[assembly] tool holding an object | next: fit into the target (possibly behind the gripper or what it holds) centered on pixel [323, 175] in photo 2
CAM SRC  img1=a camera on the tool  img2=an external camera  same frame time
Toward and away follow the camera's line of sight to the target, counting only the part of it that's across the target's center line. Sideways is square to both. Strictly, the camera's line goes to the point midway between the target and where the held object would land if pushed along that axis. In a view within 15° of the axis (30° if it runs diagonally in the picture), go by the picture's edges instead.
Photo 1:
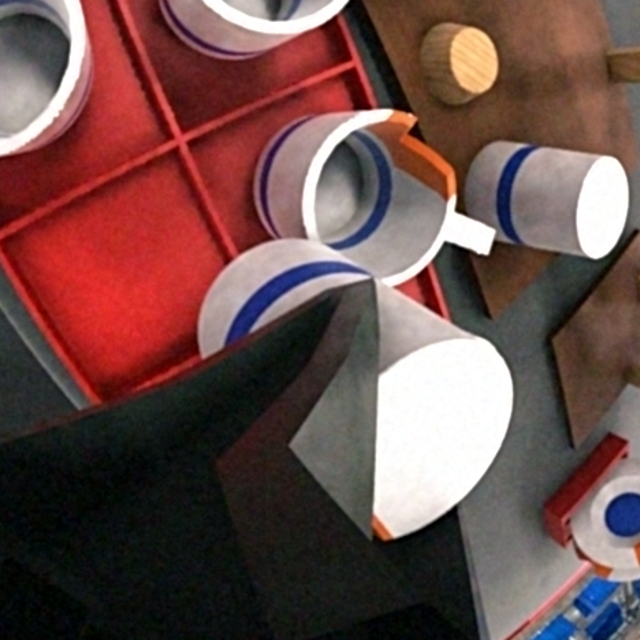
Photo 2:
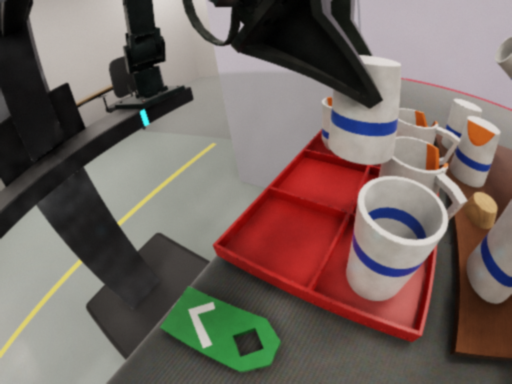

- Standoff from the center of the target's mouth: 50.1 mm
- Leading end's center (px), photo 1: (286, 325)
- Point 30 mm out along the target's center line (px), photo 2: (324, 148)
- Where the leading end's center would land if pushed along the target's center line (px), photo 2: (353, 196)
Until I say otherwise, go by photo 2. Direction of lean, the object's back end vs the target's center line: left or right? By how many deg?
Right, 1°
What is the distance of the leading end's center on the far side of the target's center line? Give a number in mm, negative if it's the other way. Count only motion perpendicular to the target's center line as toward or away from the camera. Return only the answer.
-26.6
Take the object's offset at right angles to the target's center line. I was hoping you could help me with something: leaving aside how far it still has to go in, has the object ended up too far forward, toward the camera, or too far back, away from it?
forward
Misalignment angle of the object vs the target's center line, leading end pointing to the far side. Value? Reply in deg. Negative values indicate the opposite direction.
0
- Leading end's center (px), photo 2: (361, 146)
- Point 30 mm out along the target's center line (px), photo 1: (138, 313)
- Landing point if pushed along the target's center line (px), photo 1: (240, 277)
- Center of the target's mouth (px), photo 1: (133, 284)
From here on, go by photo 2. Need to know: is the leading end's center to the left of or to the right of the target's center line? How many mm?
Right, 31.1 mm
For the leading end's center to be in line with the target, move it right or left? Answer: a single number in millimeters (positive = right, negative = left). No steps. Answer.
-31.1
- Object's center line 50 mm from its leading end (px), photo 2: (367, 82)
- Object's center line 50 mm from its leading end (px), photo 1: (378, 411)
